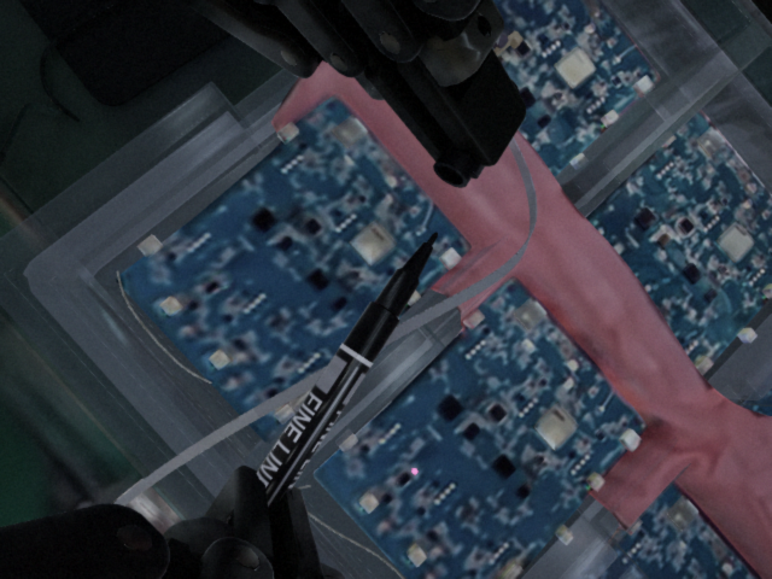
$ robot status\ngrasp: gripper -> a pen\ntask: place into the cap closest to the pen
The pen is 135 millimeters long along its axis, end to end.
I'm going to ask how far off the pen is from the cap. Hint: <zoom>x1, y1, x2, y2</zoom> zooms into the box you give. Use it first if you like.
<zoom>320, 90, 560, 330</zoom>
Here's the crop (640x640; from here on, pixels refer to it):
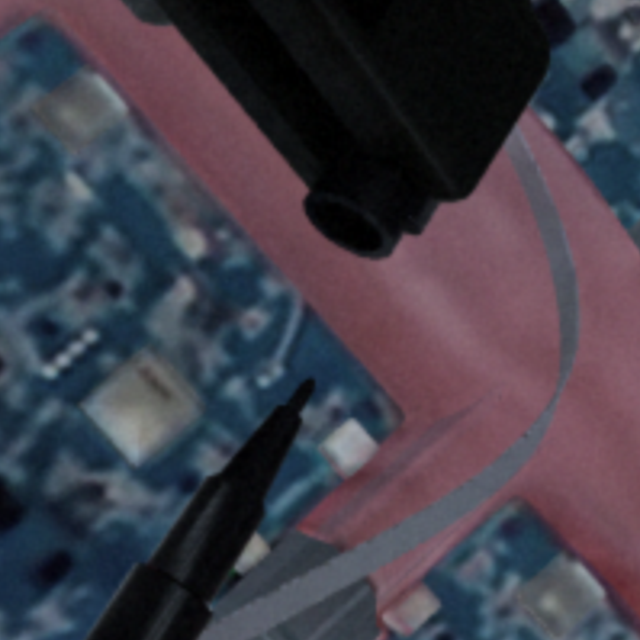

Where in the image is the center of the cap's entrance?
[348, 225]

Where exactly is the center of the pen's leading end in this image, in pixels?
[312, 379]

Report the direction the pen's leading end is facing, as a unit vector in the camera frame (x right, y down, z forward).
[0.55, -0.82, 0.14]

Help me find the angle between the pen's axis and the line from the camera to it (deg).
72°

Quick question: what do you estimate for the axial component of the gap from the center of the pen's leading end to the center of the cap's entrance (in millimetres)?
15.6 mm

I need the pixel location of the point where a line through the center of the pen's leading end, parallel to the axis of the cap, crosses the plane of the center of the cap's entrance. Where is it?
[388, 261]

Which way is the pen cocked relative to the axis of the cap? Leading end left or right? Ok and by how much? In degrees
Right, 1°

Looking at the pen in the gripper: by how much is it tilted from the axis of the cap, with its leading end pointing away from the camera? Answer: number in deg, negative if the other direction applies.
-1
